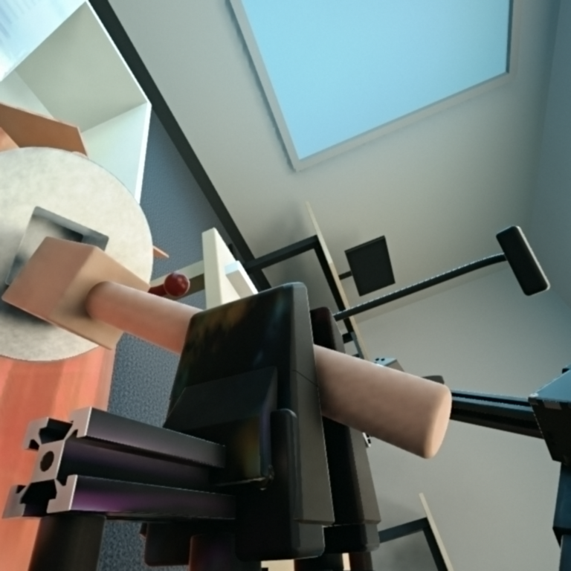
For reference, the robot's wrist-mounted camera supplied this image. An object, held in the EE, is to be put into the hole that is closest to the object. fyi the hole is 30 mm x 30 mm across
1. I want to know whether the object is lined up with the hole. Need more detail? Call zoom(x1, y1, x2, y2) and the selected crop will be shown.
zoom(0, 100, 290, 390)
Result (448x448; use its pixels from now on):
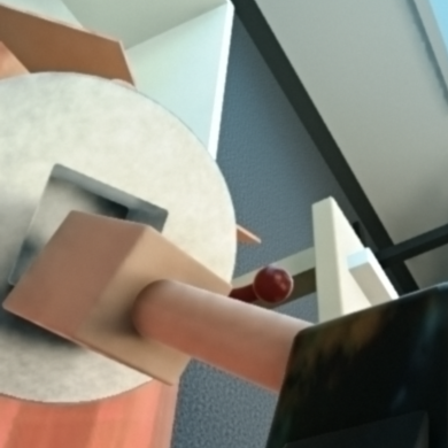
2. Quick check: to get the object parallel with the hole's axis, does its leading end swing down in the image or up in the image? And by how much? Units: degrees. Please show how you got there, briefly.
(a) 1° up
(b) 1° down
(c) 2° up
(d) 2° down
Leading end at (85, 284)
50 mm back along its center line: (211, 325)
If it were straight, that would be at (199, 313)
The difference has a component of 10.9 px down in the image
At about 5.14 px/mm, that's 10.9 / 5.14 = 2.1 mm
Its back end leans asin(2.1 / 50) = 2° that way, so its leading end points up in the image
Answer: d
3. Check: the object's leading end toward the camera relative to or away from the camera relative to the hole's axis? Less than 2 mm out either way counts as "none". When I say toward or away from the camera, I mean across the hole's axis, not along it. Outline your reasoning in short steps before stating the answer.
Leading end at (85, 284), hole at (95, 243)
Gap along the axis ≈ 3.5 mm
Pushed straight in, it lands at (79, 282)
Its miss has a component of 5.9 px toward the camera
Scale that way ≈ 4.26 px/mm
Offset = 5.9 / 4.26 = 1.4 mm
Answer: none
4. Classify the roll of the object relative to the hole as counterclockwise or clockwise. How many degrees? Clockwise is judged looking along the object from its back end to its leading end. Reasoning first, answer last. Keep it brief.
Across its leading end, its midline runs from (52, 331) to (116, 238)
Matched to the hole, that would run from (65, 336) to (105, 233)
So it's rolled about 13° clockwise
Answer: Clockwise, 13°
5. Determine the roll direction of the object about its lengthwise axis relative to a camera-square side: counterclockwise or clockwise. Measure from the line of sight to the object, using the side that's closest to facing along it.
Clockwise
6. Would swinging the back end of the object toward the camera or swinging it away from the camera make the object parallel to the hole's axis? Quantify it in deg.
Toward, 4°
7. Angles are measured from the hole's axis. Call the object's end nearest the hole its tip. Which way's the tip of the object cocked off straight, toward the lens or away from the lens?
Toward
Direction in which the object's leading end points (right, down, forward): [-0.81, -0.17, 0.56]
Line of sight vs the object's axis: 28°
